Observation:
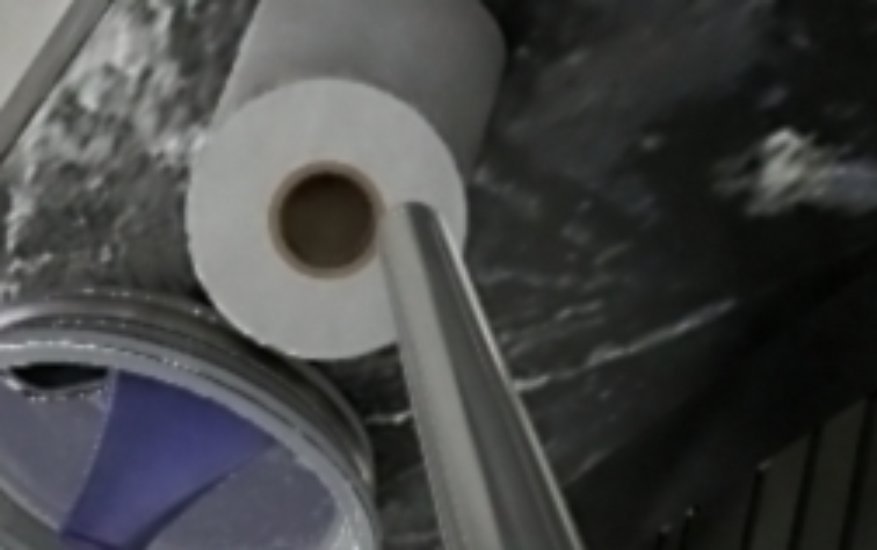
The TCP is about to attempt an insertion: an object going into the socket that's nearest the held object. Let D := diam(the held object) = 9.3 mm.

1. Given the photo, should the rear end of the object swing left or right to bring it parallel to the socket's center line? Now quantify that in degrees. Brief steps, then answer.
Leading end at [412, 238]
50 mm back along its center line: [438, 321]
If it were straight, that would be at [440, 306]
The difference has a component of 1.3 px left
At about 9.65 px/mm, that's 1.3 / 9.65 = 0.1 mm
Its rear end leans asin(0.1 / 50) = 0° that way
Final answer: 0°
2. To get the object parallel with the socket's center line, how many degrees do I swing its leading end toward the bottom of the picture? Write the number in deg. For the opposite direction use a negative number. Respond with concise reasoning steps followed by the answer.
Leading end at [412, 238]
50 mm back along its center line: [438, 321]
If it were straight, that would be at [440, 306]
The difference has a component of 15.1 px toward the bottom of the picture
At about 9.6 px/mm, that's 15.1 / 9.6 = 1.6 mm
Its rear end leans asin(1.6 / 50) = 2° that way, so its leading end points toward the top of the picture
Final answer: 2
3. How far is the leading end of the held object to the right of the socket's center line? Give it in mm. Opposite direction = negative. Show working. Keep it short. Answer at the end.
Leading end at [412, 238], socket at [327, 220]
Gap along the axis ≈ 8.8 mm
Pushed straight in, it lands at [408, 228]
Its miss has a component of 80.4 px right
Scale that way ≈ 7.81 px/mm
Offset = 80.4 / 7.81 = 10.3 mm
Final answer: 10.3
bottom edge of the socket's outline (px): [328, 269]
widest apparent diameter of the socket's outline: 98 px
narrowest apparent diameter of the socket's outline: 97 px
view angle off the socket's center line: 8°
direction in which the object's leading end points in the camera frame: [-0.06, -0.31, 0.95]
